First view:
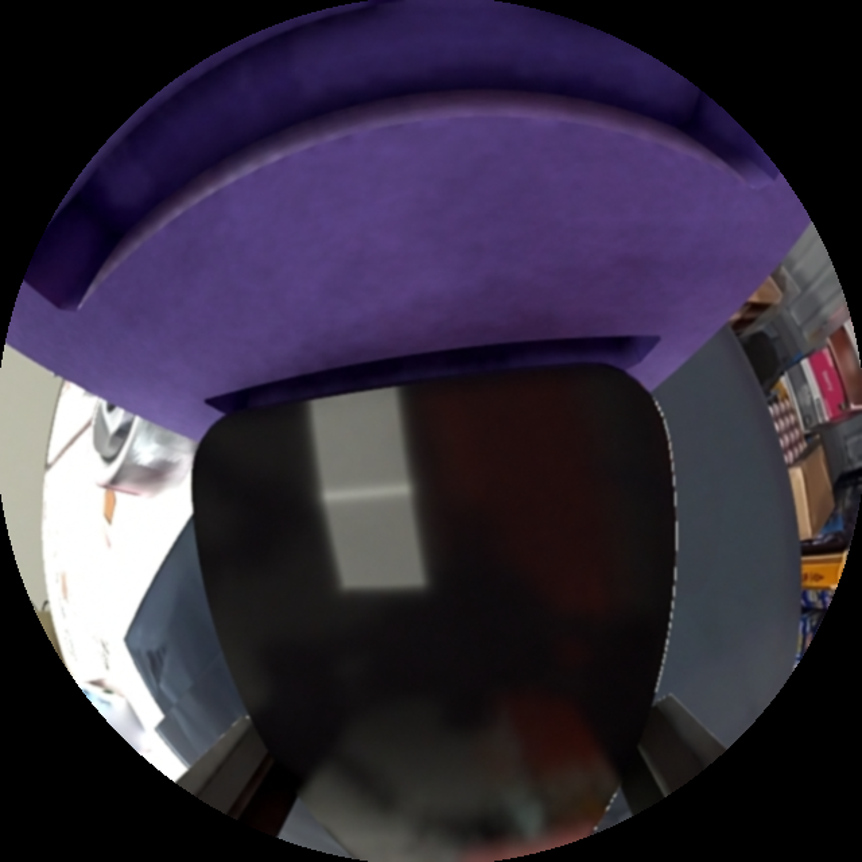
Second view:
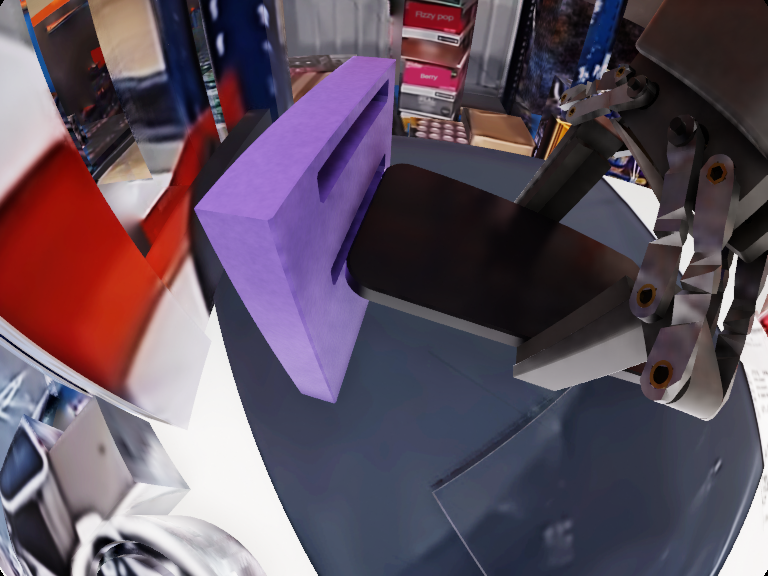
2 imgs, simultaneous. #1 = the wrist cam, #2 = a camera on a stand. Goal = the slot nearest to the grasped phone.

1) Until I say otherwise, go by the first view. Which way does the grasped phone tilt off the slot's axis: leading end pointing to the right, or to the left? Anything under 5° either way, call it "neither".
neither

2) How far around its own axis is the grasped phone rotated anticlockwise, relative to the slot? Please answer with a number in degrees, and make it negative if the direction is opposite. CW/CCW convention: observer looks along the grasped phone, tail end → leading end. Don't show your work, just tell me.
0

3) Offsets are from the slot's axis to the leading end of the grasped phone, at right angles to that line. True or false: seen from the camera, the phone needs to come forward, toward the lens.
False

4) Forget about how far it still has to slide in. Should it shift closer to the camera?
No

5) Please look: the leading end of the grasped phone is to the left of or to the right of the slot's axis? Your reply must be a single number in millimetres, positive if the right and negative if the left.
-3.2

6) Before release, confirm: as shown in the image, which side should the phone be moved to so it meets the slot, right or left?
Right

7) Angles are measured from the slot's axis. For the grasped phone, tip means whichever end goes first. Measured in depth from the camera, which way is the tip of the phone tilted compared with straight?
Toward the camera

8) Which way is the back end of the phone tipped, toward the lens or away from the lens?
Away from the lens
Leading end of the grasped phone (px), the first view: (401, 389)
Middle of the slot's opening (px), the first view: (422, 374)
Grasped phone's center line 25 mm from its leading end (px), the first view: (419, 565)
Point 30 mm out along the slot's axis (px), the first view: (442, 585)
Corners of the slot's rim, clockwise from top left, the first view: (200, 400), (664, 335), (634, 369), (238, 421)
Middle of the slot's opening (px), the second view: (363, 208)
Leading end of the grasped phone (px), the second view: (367, 212)
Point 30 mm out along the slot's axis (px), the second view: (431, 222)
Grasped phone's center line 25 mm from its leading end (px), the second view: (423, 230)
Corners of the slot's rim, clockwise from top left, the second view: (385, 151), (384, 170), (333, 289), (330, 270)
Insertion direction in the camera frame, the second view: [-0.97, -0.22, 0.11]
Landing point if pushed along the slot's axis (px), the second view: (361, 211)
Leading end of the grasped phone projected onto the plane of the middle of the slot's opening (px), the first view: (400, 372)
